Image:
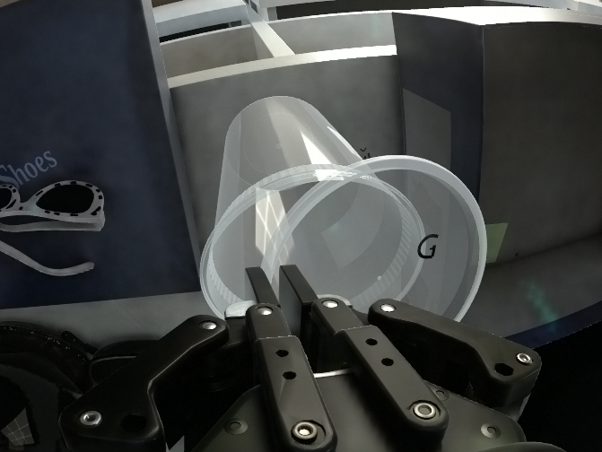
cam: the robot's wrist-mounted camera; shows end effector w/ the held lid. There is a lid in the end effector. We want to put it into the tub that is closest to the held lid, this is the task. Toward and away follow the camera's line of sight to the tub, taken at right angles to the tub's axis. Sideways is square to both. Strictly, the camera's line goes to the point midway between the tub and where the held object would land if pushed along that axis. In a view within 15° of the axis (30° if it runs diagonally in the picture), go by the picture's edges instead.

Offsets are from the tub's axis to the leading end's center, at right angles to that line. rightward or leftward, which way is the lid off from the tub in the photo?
rightward

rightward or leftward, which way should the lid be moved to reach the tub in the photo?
leftward

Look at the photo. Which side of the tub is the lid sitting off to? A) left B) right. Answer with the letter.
B

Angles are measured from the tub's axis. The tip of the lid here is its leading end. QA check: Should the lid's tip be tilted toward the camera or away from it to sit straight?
The tip should be tilted 13° toward the camera.

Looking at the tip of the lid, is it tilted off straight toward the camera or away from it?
Away

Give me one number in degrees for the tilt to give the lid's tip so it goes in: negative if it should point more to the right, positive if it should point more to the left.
-9°

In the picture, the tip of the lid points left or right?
left

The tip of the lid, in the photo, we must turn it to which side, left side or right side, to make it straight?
right

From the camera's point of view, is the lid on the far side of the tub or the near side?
The near side

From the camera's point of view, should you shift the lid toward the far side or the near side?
The far side
